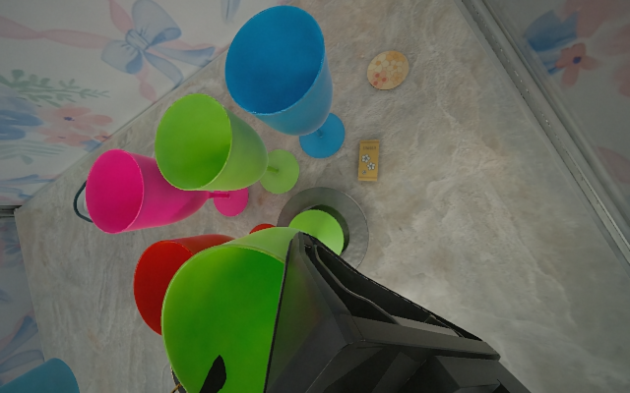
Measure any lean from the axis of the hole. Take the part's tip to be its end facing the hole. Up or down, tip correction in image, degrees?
Down 4°
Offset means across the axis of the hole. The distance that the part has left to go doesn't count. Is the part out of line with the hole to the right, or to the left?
left
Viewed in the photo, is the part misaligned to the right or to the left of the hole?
Left
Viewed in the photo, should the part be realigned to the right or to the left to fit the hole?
Right
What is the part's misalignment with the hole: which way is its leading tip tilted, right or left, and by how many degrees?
Left, 4 degrees
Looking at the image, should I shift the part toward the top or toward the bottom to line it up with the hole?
Shift it toward the top of the image.
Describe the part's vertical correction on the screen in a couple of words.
Move it up
